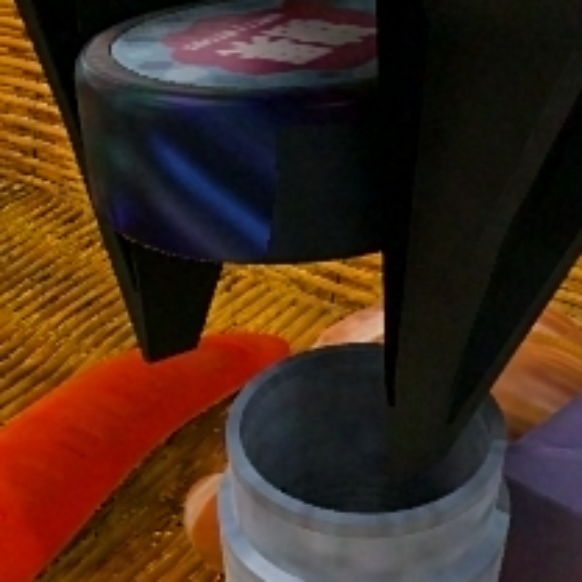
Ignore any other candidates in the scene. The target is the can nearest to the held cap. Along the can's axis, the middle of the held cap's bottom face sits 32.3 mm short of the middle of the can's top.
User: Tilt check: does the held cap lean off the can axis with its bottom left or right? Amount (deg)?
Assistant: 0°
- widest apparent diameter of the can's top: 280 px
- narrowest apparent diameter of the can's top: 182 px
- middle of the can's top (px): (364, 424)
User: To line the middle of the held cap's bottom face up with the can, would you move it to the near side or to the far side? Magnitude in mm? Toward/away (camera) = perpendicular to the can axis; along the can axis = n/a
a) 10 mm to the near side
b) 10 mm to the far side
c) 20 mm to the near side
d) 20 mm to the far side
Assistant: a
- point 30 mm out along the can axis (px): (371, 235)
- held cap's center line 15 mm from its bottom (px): (282, 56)
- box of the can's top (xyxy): [226, 342, 506, 524]
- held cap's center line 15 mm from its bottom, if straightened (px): (283, 61)
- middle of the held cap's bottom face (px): (286, 182)
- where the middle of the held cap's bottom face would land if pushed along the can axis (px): (292, 383)
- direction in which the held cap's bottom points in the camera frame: [0.05, 0.77, 0.63]
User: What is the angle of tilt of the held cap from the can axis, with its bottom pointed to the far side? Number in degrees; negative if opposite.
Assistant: -6
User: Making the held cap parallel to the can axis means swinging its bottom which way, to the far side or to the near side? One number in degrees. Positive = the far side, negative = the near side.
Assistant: 6
